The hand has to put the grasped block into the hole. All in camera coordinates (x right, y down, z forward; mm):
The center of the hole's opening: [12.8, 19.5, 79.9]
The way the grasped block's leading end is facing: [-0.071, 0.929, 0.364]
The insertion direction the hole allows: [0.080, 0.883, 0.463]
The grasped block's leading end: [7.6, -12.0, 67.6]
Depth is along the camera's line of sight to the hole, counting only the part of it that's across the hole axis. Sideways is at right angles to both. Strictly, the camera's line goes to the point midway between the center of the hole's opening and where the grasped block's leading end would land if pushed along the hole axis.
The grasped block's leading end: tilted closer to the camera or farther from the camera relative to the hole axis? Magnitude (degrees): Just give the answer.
Closer, 7°

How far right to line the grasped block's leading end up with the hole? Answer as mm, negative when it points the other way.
+2.9

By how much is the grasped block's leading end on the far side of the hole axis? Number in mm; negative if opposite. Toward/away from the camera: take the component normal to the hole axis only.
+3.4

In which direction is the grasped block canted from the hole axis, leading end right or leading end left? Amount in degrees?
Left, 8°
